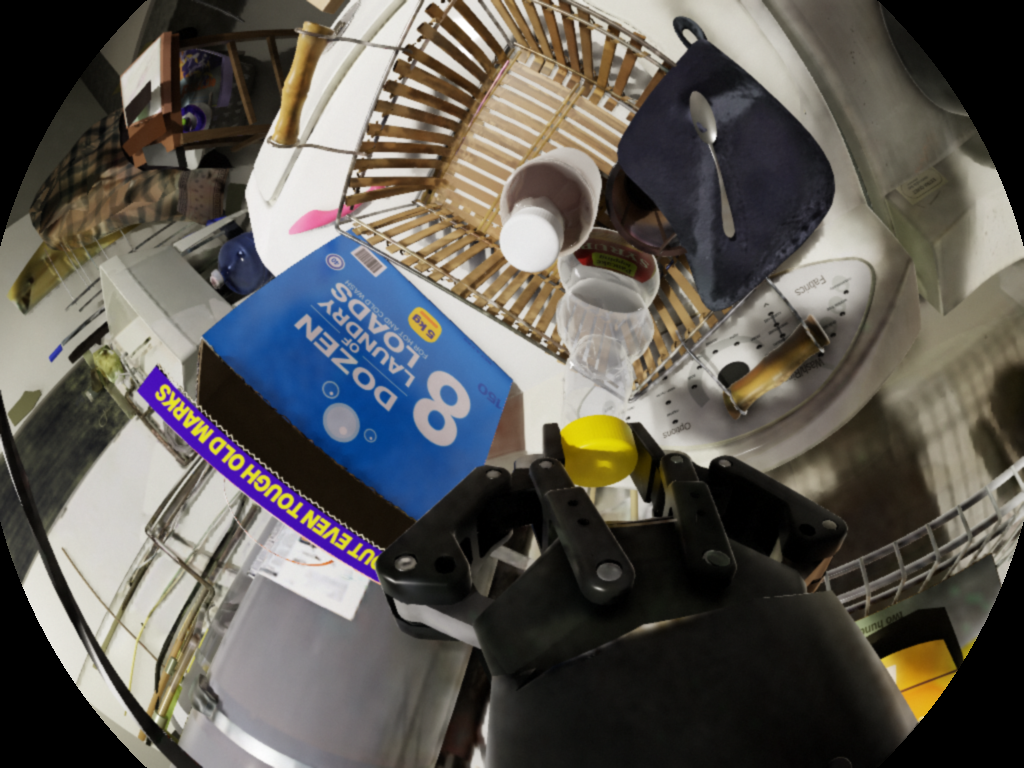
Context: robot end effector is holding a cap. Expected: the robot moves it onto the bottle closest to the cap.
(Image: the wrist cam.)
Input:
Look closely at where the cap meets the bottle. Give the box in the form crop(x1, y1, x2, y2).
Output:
crop(530, 360, 660, 490)
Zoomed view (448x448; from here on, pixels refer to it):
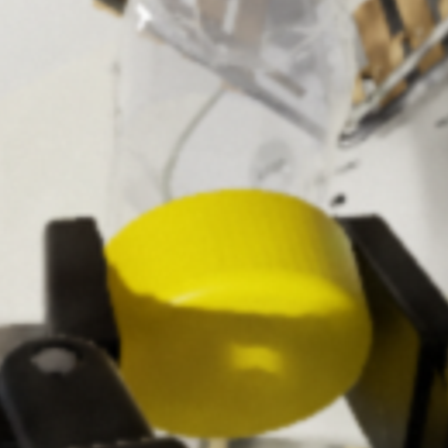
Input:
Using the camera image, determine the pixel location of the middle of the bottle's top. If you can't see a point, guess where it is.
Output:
(205, 228)
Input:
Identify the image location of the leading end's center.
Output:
(222, 277)
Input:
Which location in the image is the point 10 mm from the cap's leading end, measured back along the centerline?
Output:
(232, 337)
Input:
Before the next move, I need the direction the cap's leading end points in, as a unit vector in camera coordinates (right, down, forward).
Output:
[0.01, -0.66, 0.75]
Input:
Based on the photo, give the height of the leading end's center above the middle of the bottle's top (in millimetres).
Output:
9
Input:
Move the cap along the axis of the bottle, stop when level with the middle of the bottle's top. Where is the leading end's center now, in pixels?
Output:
(227, 227)
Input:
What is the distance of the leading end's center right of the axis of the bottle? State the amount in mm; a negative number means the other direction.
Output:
3
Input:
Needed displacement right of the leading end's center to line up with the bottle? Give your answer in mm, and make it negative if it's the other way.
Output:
-3
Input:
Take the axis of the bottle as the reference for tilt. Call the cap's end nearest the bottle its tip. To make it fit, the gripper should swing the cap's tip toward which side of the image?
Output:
Right
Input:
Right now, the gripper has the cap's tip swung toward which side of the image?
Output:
Left
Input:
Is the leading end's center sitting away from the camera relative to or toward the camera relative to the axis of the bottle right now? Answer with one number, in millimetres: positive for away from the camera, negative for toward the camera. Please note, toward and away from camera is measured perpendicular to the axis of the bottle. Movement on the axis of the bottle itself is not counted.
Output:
-1
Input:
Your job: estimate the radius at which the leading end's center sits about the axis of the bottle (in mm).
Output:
3
